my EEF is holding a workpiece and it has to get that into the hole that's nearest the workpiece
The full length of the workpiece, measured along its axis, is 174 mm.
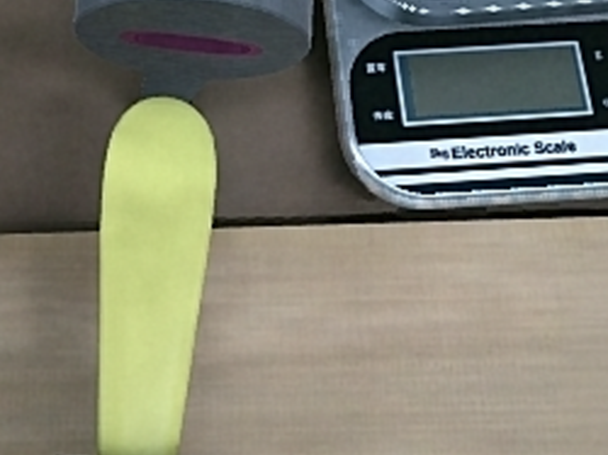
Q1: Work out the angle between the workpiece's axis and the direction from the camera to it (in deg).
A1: 73.3 degrees
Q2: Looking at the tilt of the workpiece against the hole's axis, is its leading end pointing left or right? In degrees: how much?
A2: right, 0.4 degrees
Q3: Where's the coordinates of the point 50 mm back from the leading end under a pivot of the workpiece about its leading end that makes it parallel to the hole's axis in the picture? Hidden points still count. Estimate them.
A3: x=147, y=341
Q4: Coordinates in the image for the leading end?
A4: x=167, y=97
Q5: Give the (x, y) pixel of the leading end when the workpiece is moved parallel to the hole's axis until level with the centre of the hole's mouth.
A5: x=171, y=44
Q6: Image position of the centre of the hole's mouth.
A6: x=192, y=44
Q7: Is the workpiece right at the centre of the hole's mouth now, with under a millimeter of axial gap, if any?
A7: no
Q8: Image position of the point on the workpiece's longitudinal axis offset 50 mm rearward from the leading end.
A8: x=145, y=341
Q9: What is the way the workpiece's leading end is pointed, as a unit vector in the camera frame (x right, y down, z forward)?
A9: [0.07, -0.95, 0.30]
